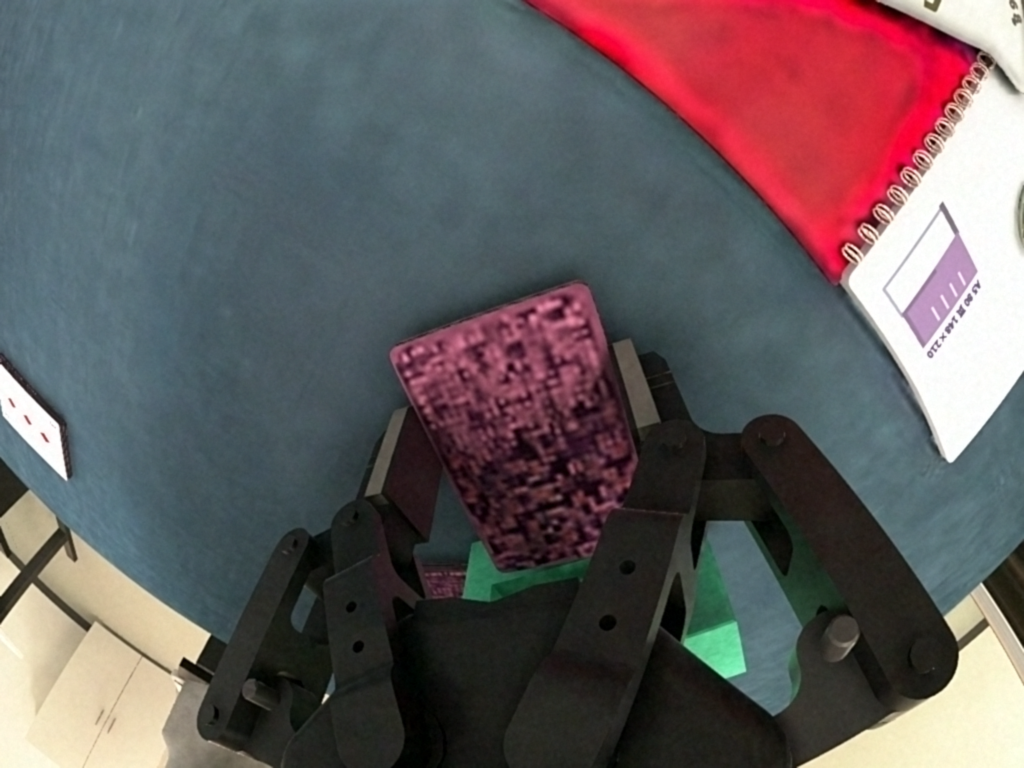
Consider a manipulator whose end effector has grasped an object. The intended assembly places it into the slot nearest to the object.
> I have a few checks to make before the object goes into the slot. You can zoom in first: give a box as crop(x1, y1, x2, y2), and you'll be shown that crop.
crop(320, 240, 780, 700)
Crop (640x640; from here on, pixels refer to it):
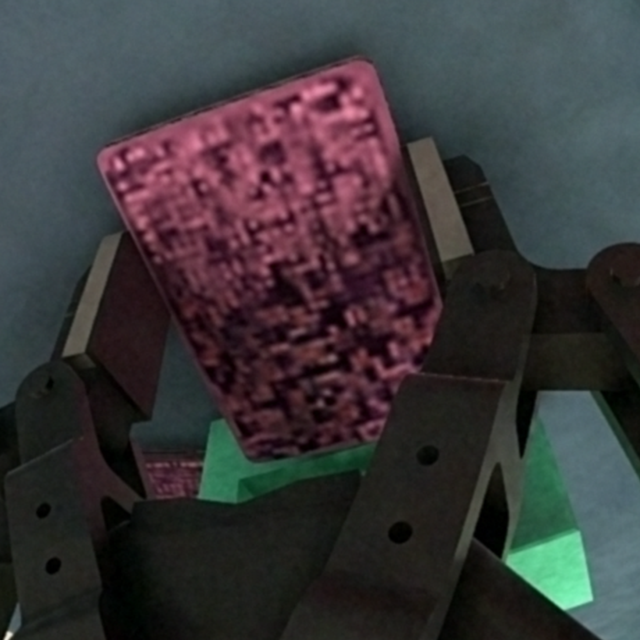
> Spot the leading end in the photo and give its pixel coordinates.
(358, 436)
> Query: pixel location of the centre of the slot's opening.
(342, 464)
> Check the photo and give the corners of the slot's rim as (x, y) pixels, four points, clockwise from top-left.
(238, 479), (453, 416), (459, 442), (235, 504)
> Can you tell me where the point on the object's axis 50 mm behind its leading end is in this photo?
(294, 275)
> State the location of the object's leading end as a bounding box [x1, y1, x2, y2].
[250, 402, 472, 465]
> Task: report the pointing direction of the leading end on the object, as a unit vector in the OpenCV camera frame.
[0.35, 0.88, 0.32]
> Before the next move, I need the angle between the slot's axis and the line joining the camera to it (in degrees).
43°
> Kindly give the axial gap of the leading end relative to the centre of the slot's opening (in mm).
7 mm
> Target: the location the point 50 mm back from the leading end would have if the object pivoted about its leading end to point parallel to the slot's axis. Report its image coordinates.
(272, 293)
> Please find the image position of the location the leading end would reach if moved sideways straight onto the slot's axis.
(331, 448)
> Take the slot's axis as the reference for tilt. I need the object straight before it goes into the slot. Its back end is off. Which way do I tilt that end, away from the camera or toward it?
Toward the camera.
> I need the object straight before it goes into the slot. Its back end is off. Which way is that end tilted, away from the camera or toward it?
Away from the camera.
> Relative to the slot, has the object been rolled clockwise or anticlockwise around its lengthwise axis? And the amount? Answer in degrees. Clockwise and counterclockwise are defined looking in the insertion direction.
Clockwise, 1°
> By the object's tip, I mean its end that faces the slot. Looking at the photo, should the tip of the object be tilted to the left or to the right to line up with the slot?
To the right.
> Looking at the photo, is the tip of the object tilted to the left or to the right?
To the left.
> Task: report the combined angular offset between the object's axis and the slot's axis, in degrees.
8°
